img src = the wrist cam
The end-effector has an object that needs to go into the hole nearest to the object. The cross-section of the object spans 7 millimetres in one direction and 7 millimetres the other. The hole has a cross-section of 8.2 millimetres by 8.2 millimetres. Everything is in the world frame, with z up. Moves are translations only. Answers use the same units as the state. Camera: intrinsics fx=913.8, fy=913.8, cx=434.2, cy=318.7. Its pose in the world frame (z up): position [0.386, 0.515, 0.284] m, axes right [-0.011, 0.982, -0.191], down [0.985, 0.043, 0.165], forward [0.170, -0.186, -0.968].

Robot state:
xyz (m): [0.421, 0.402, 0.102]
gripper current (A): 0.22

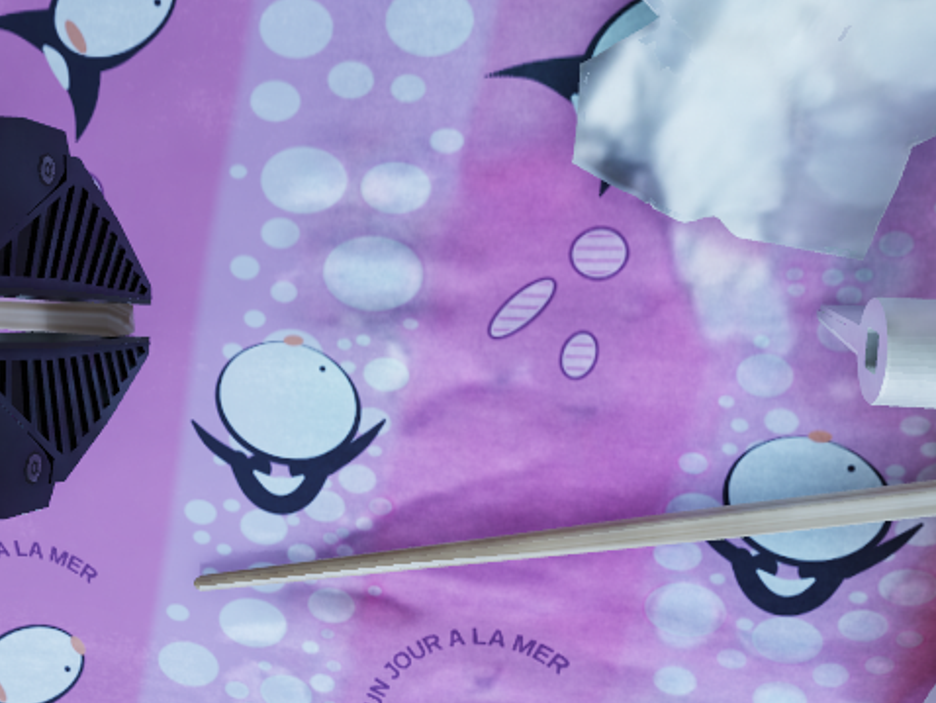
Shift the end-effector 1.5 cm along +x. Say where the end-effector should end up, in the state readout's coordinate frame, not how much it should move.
[0.436, 0.402, 0.102]
